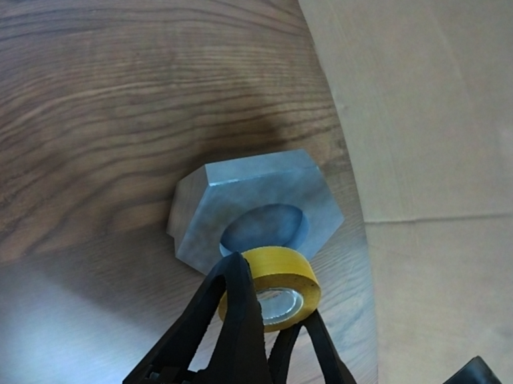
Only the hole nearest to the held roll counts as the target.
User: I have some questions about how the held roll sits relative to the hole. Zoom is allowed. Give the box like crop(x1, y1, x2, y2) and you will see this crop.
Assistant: crop(140, 154, 370, 384)
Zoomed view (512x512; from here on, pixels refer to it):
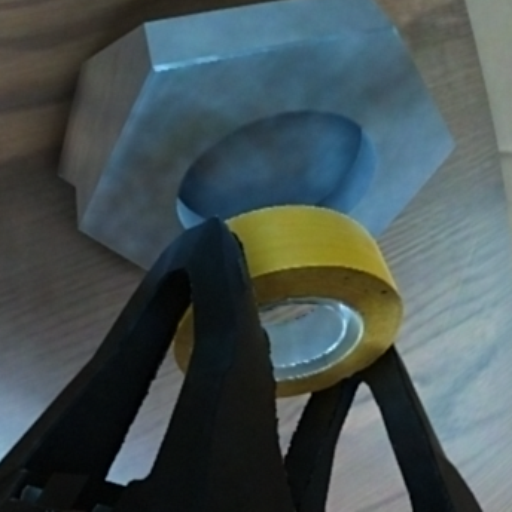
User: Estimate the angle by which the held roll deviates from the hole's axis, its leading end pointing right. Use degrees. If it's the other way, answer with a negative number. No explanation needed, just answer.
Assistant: 3.3
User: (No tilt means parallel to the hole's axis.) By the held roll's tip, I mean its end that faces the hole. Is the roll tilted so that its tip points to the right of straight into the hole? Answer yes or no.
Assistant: yes
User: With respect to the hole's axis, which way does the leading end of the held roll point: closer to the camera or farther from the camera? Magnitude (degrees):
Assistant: Farther, 9.7 deg
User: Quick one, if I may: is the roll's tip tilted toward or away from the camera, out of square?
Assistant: Away
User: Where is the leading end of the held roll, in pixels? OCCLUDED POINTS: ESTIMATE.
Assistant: [276, 283]
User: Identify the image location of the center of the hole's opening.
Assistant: [279, 190]
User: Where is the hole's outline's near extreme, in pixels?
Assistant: [257, 119]
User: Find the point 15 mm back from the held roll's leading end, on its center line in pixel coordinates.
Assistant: [288, 330]
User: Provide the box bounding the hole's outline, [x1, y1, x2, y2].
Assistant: [177, 110, 375, 252]
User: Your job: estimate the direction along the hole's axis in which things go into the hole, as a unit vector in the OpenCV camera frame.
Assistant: [-0.26, -0.60, 0.75]
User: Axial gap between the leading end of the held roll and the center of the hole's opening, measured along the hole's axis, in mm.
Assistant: 30 mm
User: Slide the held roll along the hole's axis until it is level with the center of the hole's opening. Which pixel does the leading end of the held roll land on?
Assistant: [247, 198]
